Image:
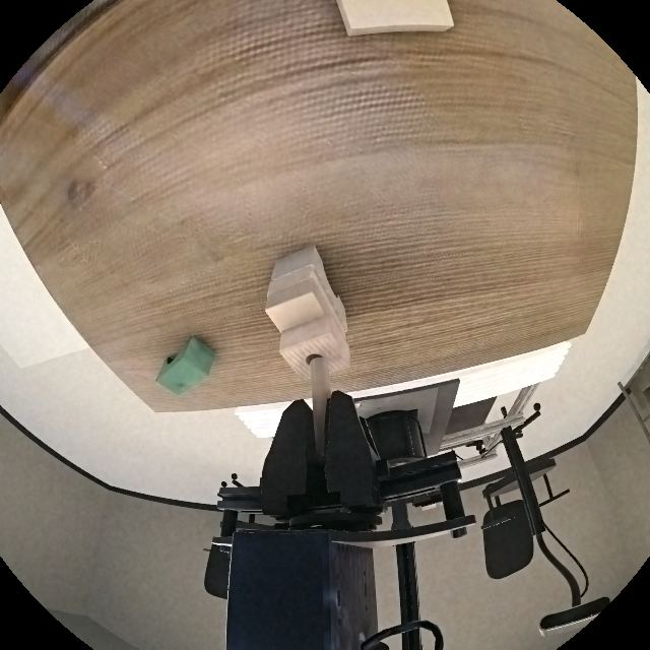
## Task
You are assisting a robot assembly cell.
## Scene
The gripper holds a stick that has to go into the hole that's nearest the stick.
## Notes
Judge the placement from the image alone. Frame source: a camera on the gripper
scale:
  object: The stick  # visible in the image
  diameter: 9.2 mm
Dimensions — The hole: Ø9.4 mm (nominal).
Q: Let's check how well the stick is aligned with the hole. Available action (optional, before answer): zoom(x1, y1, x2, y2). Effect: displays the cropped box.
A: zoom(250, 300, 380, 430)
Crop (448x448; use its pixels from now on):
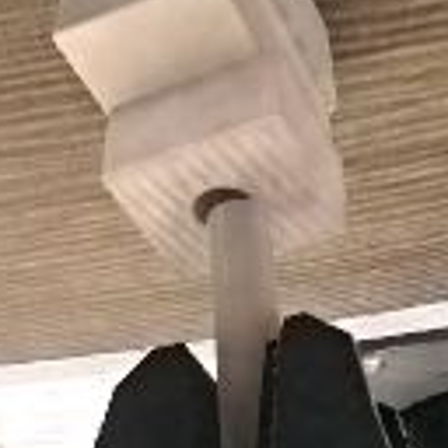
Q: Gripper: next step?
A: Tilt the stick's rear end 3° left and 7° towards the camera, pivoting on its leading end. Move the stick 2.2 mm left and 5.6 mm away from the camera. Then push it straight in.
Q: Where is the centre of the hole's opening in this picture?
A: [223, 210]
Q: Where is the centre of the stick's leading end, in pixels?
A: [238, 215]
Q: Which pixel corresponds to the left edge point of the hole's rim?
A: [193, 210]
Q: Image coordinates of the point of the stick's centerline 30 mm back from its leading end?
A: [253, 401]
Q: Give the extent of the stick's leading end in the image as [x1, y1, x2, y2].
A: [207, 197, 269, 233]
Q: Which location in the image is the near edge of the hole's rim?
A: [223, 189]
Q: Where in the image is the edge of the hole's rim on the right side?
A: [254, 209]
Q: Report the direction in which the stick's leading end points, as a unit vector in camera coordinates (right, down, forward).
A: [-0.08, -0.74, 0.67]
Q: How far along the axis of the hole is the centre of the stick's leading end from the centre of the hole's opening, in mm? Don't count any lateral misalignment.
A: 6.2 mm
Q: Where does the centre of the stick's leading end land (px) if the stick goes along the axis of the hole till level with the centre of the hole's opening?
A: [237, 185]
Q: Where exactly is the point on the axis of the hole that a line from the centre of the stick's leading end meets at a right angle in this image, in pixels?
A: [223, 240]
